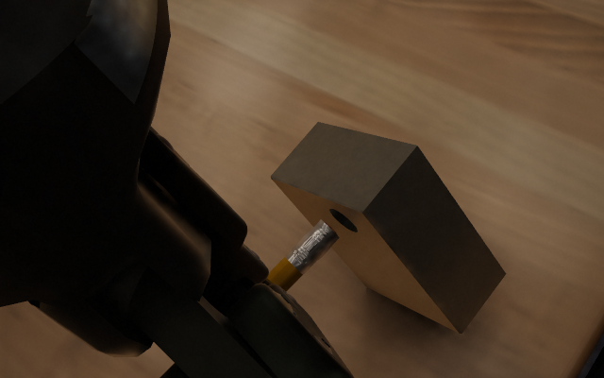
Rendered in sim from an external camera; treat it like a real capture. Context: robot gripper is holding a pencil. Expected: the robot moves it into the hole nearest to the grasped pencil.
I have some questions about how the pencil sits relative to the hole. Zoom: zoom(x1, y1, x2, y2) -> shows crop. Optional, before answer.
zoom(250, 160, 400, 310)
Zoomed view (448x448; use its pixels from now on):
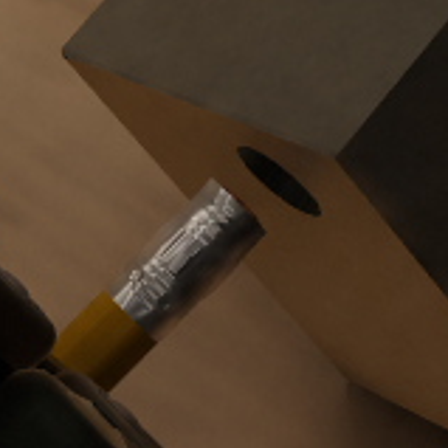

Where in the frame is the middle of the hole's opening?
(278, 181)

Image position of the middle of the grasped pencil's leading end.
(242, 201)

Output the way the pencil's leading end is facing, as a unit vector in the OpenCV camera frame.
[0.70, -0.71, 0.03]

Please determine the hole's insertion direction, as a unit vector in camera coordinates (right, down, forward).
[0.63, -0.74, 0.24]

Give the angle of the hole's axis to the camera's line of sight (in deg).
76

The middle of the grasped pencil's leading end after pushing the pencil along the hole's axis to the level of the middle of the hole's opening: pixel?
(273, 165)

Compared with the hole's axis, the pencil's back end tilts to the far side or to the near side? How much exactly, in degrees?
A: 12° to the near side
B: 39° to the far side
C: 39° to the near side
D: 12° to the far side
D

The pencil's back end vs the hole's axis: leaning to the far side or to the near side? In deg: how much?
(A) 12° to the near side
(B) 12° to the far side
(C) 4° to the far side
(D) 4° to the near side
B

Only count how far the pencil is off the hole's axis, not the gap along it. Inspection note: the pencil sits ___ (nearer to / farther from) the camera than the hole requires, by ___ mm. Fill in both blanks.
Nearer to, 3.5 mm

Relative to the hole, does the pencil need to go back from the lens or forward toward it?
Back from the lens, 3.5 mm.
